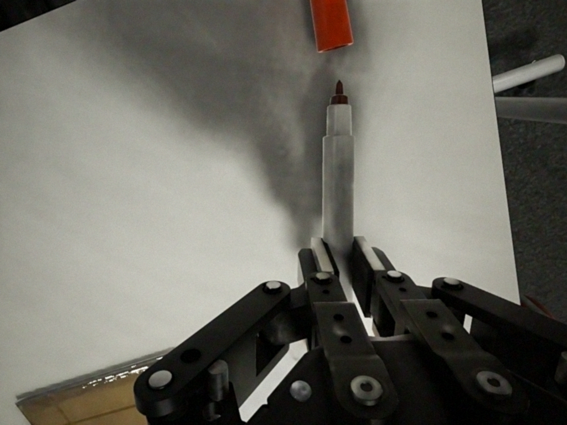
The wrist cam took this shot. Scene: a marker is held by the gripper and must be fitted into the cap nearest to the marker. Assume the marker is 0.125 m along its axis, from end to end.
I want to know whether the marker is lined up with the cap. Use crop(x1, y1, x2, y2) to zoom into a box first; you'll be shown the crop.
crop(290, 10, 430, 150)
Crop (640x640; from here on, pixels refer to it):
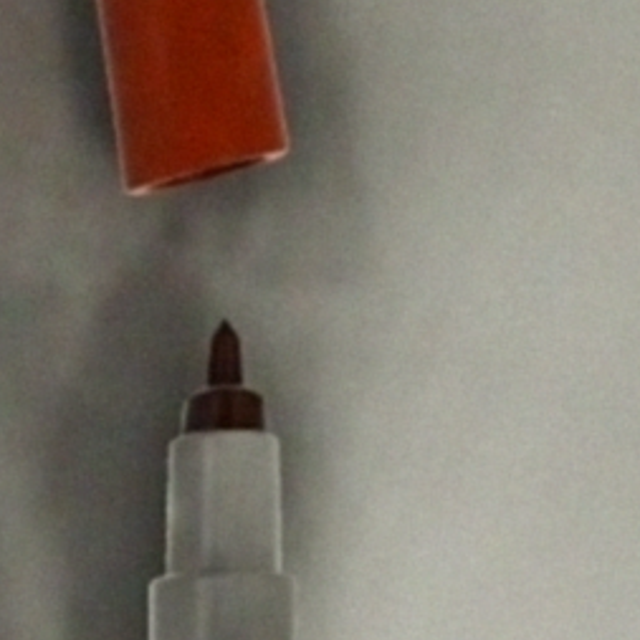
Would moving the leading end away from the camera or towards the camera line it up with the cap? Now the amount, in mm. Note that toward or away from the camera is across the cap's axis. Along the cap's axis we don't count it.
Hard to tell from this view: somewhere between 6.0 mm towards and 8.0 mm away. I'd look again from closer, or from another side.
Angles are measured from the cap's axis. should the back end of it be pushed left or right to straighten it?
right
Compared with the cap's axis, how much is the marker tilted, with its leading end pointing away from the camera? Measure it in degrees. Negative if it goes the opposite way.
15.2
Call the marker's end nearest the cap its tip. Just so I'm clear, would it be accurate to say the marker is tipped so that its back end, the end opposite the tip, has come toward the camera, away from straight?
Yes
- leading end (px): [225, 317]
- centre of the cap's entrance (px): [206, 174]
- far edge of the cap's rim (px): [207, 178]
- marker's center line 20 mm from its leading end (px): [223, 519]
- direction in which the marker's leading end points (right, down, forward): [-0.01, -0.99, -0.11]
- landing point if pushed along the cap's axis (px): [201, 173]
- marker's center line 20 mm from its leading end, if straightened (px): [257, 515]
